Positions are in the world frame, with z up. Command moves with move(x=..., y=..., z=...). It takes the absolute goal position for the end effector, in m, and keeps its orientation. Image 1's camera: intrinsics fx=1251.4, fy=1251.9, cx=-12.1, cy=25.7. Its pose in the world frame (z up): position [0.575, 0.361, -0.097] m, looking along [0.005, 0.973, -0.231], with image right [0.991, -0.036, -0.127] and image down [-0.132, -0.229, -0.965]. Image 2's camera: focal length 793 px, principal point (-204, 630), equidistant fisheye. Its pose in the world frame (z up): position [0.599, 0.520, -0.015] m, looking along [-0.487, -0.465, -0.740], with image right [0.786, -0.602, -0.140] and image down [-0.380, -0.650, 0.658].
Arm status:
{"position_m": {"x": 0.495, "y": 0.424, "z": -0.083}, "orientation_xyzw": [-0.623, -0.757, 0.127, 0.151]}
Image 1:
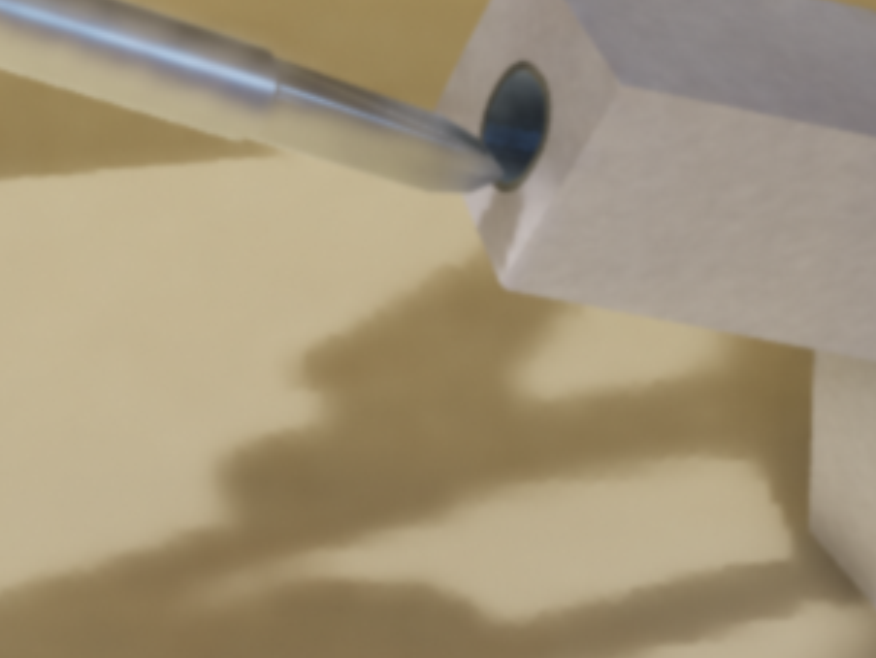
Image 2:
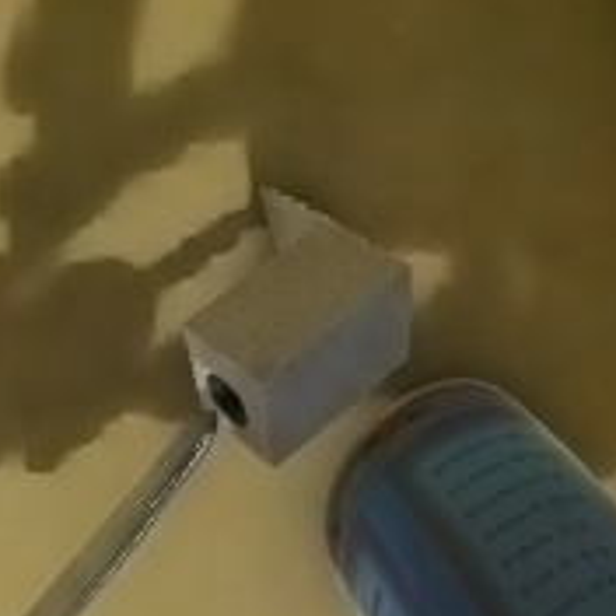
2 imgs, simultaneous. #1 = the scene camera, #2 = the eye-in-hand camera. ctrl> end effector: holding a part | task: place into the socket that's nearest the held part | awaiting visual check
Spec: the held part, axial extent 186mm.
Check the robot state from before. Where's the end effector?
{"x": 0.495, "y": 0.424, "z": -0.083}
